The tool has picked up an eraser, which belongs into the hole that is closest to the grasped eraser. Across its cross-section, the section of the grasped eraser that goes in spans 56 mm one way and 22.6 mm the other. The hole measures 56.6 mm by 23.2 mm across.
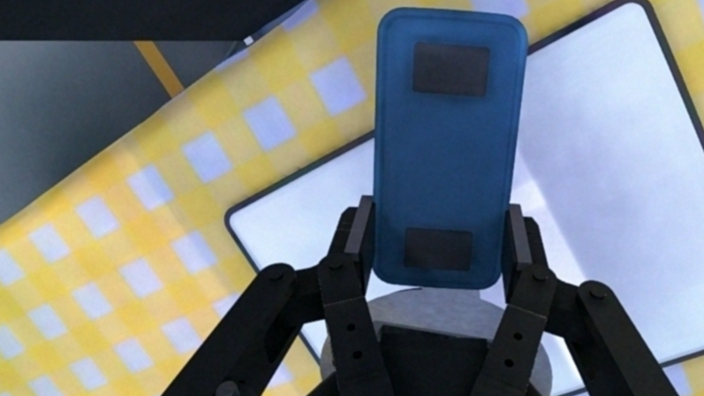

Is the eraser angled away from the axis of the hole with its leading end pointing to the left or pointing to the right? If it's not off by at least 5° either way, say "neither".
neither

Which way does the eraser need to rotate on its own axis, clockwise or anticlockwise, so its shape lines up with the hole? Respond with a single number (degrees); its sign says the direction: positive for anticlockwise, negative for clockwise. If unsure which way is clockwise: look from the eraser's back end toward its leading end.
-8

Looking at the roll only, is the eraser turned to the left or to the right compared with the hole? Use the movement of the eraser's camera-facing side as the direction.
Right

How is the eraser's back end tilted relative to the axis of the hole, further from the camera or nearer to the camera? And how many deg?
Further, 1°

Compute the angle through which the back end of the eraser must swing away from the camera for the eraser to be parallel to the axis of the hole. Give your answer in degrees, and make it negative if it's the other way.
-1

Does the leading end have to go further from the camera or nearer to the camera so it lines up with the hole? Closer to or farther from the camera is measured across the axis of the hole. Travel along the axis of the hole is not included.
Nearer

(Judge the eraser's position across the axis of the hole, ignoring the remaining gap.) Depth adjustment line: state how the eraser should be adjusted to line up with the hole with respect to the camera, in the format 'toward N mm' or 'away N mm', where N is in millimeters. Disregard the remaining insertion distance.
toward 18 mm

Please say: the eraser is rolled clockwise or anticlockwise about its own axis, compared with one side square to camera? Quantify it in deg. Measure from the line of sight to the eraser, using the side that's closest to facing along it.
Anticlockwise, 1°

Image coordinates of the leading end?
(435, 276)

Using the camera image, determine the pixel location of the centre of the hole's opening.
(437, 350)

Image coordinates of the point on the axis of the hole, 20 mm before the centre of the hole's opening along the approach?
(441, 310)

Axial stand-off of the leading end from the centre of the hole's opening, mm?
25 mm

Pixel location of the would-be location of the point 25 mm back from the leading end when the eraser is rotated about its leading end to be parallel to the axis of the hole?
(440, 225)

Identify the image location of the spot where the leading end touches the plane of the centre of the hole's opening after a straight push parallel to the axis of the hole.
(431, 324)
